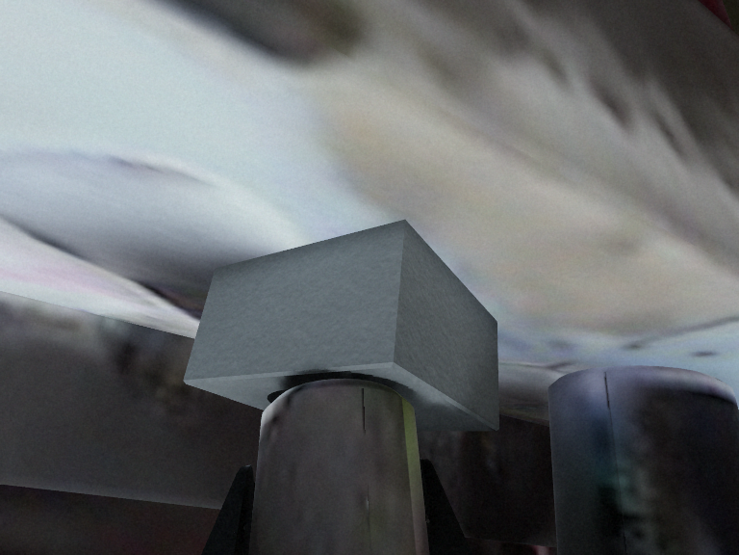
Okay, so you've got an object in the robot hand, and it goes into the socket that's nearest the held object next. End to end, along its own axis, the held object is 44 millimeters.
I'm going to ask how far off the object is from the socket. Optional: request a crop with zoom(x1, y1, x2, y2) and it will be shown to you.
zoom(150, 205, 500, 555)
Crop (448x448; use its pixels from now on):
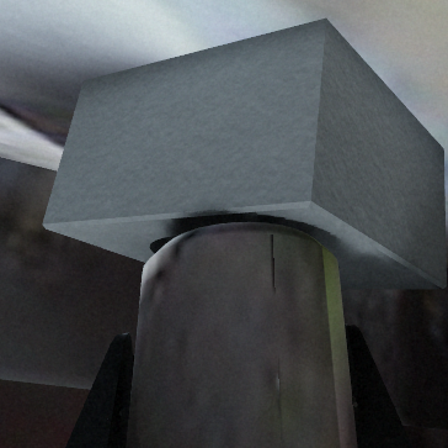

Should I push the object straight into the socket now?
Not yet. Swing the object's rear end 7° to the left and 10° away from the viewer, pivoting on its leading end. Shift the object 16.5 mm away from the viewer. Then push it straight in.
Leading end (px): (240,255)
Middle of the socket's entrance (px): (243,259)
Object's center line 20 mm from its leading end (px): (240,420)
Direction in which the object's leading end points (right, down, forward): [-0.04, -0.80, 0.60]
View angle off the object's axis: 68°
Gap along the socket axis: 2.9 mm
